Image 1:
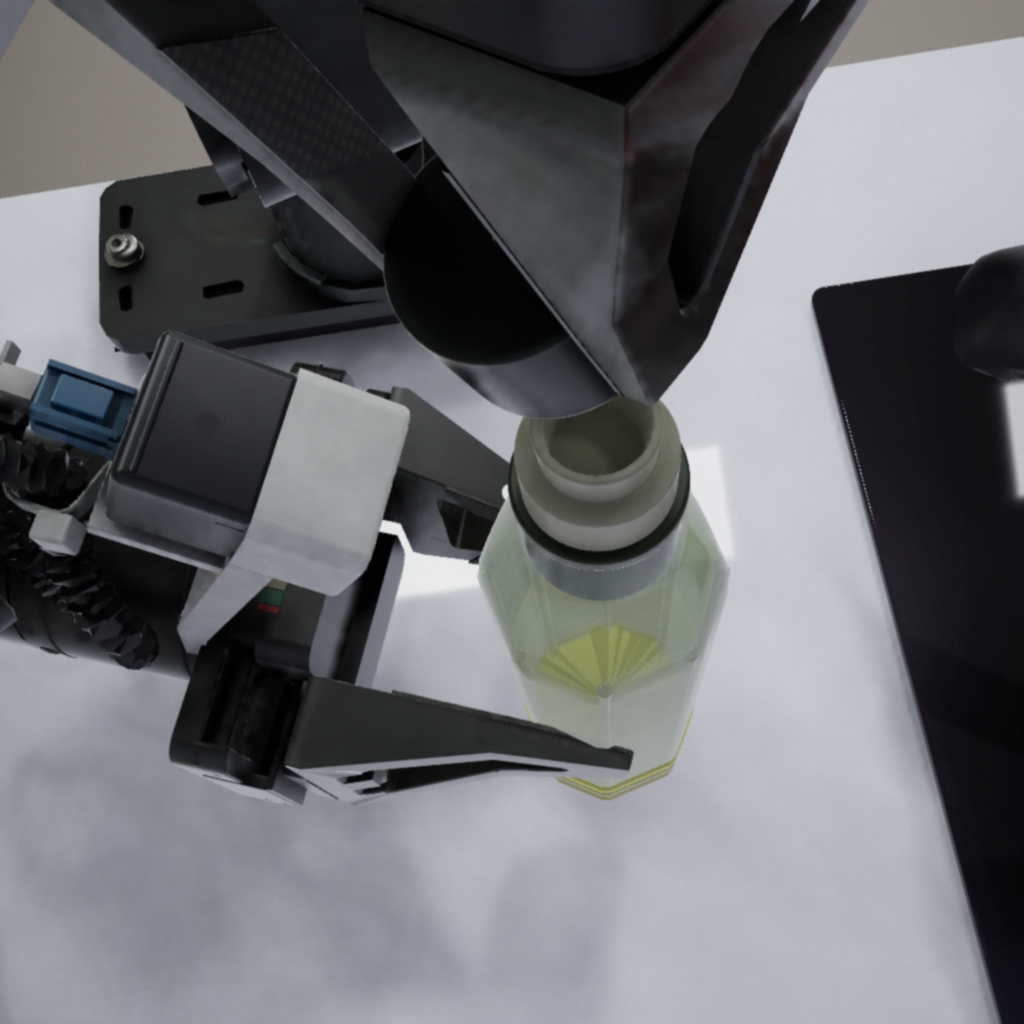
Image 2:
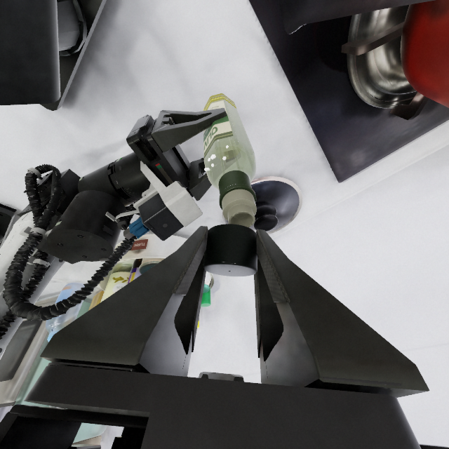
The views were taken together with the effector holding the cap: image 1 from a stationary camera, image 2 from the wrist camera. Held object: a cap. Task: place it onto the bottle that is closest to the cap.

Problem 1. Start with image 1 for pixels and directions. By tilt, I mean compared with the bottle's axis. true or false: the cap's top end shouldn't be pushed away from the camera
false
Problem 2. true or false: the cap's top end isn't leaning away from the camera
true
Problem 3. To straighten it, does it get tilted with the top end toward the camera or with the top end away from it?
Top away
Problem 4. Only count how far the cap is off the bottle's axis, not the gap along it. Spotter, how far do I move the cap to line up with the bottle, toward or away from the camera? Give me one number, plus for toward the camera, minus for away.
+9 mm
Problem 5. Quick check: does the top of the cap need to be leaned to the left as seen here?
No.
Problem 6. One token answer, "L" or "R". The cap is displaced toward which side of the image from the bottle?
L
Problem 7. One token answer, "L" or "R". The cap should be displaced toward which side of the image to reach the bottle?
R
